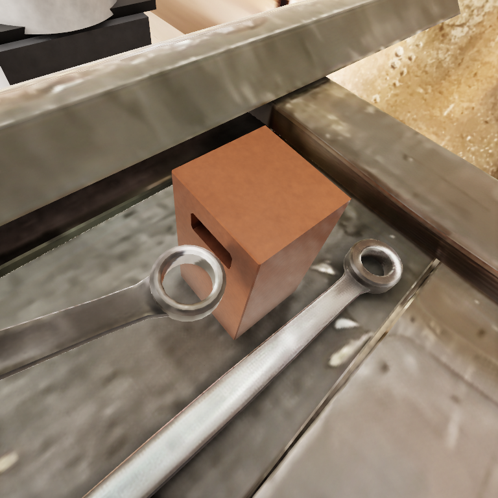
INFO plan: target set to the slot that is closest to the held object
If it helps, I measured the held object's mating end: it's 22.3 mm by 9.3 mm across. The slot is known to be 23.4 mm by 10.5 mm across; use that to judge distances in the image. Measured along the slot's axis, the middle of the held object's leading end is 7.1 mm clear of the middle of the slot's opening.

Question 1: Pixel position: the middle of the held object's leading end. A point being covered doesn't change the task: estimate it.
x=221, y=269
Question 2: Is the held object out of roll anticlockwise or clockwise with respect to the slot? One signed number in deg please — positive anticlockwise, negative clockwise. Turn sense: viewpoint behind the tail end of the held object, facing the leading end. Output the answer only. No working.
-7
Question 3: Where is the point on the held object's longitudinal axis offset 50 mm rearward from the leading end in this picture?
x=47, y=335
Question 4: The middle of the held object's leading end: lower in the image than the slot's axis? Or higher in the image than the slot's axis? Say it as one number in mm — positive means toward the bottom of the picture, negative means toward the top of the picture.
10.2
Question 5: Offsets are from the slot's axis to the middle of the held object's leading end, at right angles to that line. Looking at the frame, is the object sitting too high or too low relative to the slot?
Too low
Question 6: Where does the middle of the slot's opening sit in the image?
x=210, y=241
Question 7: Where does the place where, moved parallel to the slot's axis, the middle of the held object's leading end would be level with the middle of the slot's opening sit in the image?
x=238, y=258
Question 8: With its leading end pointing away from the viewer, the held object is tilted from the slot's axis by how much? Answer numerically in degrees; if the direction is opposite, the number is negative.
-4
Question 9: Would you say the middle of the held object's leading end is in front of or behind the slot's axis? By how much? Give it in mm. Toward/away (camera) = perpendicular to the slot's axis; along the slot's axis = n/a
In front, 13.2 mm
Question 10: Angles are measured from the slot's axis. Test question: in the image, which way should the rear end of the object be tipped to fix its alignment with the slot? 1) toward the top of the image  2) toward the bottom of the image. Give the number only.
2
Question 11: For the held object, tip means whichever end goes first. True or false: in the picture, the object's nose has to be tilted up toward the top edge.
True
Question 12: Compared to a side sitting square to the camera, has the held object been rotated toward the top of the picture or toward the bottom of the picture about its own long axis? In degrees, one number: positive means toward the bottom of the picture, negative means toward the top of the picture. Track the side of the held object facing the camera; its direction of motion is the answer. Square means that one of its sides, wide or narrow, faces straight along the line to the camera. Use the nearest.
-18
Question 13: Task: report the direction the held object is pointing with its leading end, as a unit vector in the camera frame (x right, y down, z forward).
[0.88, -0.32, 0.36]
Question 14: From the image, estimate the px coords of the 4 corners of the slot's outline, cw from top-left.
x=190, y=210, x=232, y=256, x=229, y=270, x=191, y=227
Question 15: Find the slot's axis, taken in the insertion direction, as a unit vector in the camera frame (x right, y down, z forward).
[0.75, -0.51, 0.43]
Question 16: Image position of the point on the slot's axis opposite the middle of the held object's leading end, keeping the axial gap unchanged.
x=194, y=251
